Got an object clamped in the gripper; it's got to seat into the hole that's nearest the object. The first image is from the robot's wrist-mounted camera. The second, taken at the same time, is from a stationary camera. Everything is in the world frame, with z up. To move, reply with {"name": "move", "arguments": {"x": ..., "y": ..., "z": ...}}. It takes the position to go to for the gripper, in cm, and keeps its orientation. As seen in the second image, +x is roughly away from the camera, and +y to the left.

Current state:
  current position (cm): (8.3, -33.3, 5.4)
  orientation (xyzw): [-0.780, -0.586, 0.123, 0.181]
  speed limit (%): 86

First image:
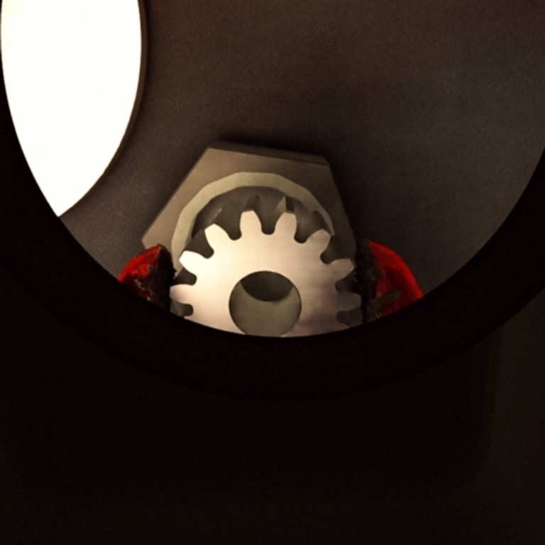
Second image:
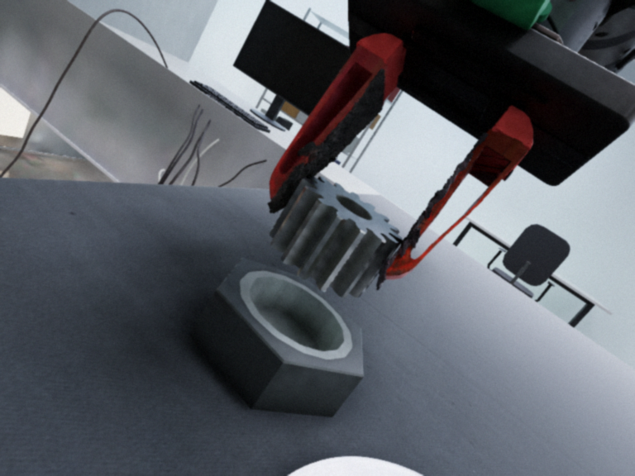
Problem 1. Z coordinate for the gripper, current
5.4
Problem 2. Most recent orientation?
[-0.780, -0.586, 0.123, 0.181]
